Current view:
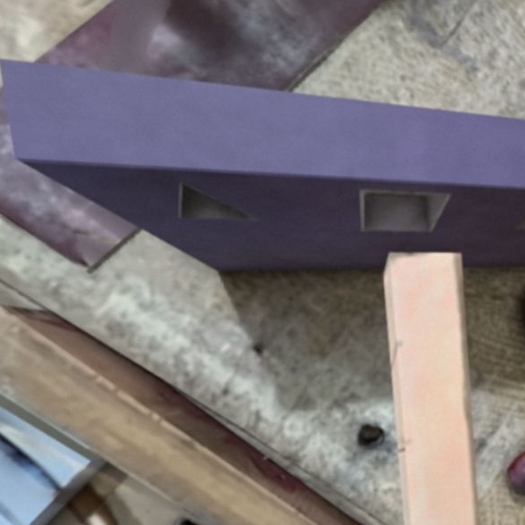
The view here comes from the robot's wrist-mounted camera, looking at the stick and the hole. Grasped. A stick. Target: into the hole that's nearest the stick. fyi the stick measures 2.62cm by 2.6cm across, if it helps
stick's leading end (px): (418, 264)
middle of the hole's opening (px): (401, 214)
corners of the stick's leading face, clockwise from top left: (389, 252), (461, 253), (441, 273), (383, 274)
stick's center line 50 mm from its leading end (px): (428, 389)
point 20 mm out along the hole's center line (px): (405, 262)
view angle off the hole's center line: 65 degrees
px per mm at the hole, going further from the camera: 1.1
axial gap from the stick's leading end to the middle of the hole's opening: 0.0245 m
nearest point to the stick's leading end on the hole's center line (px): (406, 272)
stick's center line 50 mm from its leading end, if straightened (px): (428, 389)
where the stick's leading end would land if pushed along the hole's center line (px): (413, 201)
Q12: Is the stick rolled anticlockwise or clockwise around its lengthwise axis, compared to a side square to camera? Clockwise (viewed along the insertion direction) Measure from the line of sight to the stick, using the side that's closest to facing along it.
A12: clockwise
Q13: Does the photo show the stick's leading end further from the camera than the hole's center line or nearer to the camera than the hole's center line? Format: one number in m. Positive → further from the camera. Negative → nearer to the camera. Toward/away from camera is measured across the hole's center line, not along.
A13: -0.0101
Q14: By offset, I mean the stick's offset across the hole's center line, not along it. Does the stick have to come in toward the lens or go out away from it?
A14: out
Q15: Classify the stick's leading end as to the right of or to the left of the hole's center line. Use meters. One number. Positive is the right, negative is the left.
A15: 0.0055
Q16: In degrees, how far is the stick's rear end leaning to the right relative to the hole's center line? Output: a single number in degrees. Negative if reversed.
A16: 0
